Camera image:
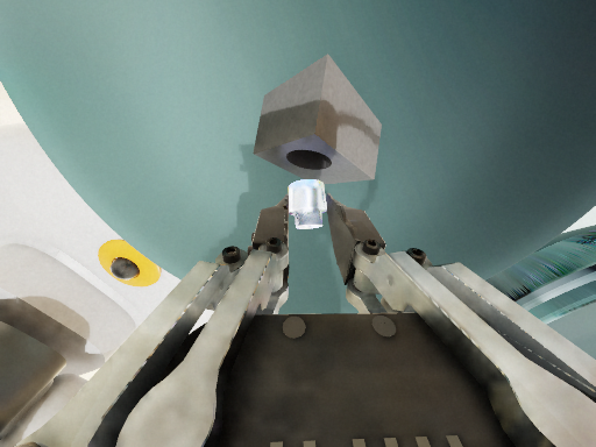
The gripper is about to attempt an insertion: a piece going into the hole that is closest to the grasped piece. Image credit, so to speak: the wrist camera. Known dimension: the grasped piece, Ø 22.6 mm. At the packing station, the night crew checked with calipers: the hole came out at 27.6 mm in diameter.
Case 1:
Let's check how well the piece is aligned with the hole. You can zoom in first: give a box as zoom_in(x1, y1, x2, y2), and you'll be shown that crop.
zoom_in(260, 120, 400, 260)
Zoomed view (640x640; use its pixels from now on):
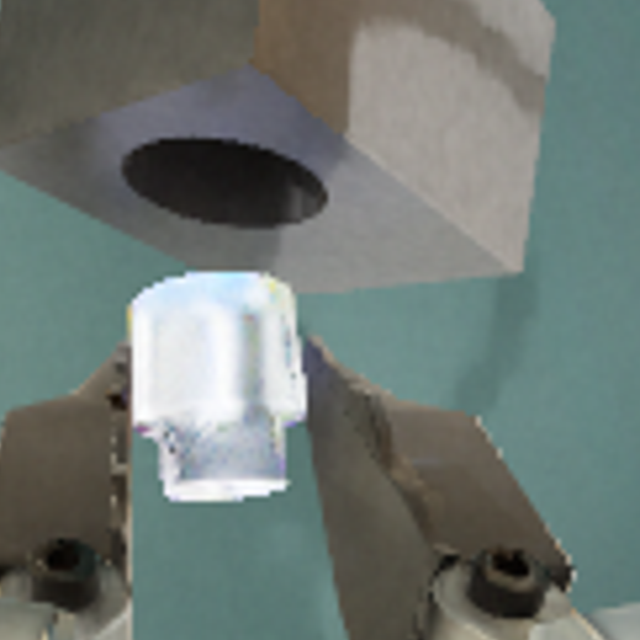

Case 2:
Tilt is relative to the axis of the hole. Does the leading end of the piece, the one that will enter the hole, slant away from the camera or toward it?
away

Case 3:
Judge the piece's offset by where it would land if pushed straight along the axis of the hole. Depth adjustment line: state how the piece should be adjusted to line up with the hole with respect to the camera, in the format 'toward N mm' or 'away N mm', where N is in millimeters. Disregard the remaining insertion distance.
toward 3 mm

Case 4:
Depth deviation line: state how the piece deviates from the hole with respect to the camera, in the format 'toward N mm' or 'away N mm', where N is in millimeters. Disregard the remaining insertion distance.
away 3 mm

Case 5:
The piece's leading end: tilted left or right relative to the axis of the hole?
Left

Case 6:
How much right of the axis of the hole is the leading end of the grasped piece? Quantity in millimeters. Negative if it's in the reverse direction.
+1

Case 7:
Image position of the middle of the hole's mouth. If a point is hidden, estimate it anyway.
(223,187)

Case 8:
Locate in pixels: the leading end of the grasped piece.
(210,298)

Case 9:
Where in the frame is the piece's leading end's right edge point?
(290,293)

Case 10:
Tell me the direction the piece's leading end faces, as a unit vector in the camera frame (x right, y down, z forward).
[-0.07, -0.98, 0.19]

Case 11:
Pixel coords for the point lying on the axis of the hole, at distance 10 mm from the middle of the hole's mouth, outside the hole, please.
(211,259)

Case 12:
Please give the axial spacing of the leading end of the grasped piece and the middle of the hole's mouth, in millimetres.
14 mm

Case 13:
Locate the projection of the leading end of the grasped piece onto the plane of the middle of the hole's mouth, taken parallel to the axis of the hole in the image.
(226,197)

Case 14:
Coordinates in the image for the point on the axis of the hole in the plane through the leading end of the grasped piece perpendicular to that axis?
(206,290)

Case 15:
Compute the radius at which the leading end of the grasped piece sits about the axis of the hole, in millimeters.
3 mm
